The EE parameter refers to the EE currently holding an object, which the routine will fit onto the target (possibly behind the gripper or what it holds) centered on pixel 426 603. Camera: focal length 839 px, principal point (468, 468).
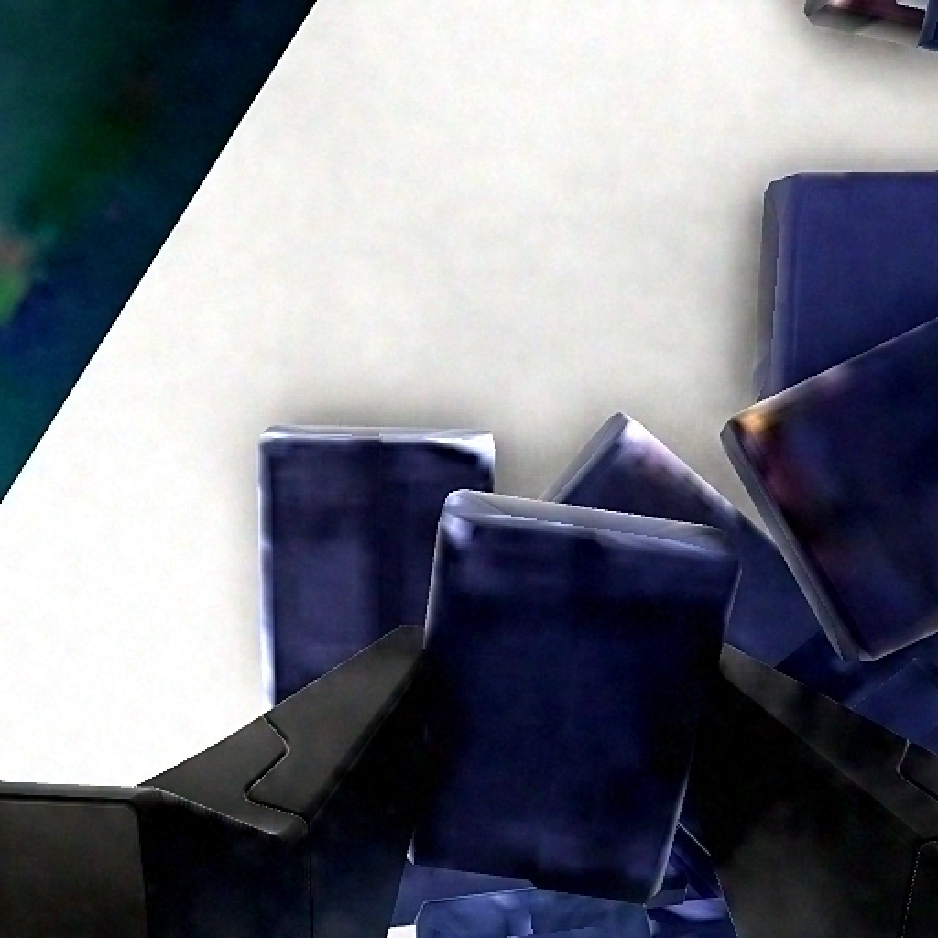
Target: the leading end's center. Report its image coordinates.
(557, 670)
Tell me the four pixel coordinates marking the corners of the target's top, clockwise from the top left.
(375, 446), (485, 448), (473, 746), (373, 746)
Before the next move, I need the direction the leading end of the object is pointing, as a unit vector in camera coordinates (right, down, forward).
[0.07, -0.30, 0.95]
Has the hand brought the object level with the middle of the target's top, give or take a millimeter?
No
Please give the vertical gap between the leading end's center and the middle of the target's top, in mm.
14 mm
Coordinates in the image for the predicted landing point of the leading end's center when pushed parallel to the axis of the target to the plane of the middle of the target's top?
(544, 628)
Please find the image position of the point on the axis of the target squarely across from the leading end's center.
(426, 643)
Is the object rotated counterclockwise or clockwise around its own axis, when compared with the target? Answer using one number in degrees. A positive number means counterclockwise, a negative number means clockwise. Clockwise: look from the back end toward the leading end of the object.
-6
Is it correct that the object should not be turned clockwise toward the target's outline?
Yes
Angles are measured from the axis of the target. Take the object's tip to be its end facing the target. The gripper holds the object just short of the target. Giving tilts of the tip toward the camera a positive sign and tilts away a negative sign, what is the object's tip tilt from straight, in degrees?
+3°
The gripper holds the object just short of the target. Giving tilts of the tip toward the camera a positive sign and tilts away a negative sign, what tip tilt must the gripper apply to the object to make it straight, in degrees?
-3°
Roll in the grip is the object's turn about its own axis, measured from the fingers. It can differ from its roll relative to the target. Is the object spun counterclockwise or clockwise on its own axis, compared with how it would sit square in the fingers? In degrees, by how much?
Clockwise, 6°
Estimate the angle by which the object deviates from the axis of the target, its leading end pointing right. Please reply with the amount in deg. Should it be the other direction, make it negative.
7
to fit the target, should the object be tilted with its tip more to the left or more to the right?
left
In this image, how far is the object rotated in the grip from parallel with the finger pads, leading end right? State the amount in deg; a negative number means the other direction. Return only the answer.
2
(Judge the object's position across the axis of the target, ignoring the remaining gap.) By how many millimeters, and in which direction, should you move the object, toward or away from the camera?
7 mm toward the camera
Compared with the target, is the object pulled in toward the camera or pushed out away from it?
Pushed out
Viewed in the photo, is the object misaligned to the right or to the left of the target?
Right
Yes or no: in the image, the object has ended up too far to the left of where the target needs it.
No
